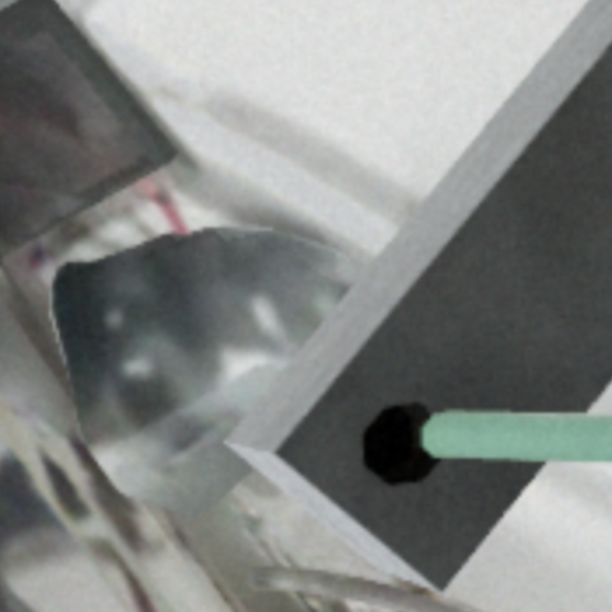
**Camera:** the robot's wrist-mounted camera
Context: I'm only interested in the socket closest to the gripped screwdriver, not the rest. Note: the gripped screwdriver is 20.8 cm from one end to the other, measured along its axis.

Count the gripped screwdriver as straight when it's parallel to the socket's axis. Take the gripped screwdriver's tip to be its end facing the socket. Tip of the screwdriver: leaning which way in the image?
Left

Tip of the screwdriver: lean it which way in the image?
Right

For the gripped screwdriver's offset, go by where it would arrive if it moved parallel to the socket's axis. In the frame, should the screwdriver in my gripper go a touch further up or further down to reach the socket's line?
down

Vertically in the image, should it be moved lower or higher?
Lower

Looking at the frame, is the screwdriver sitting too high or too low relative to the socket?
Too high

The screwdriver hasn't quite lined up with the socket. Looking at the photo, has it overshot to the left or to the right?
It has overshot to the right.
